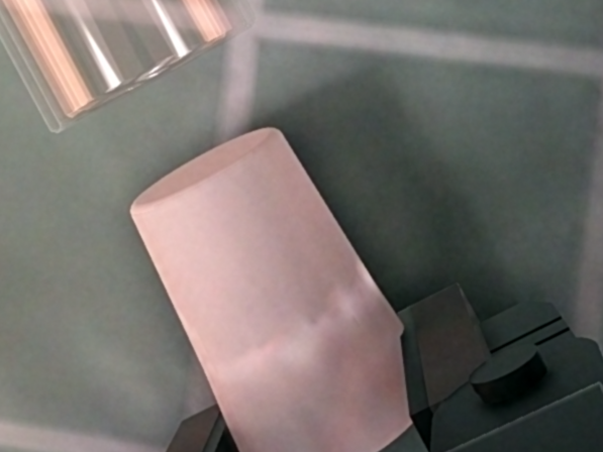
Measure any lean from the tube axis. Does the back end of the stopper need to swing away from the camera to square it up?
No
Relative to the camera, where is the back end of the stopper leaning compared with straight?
Away from the camera
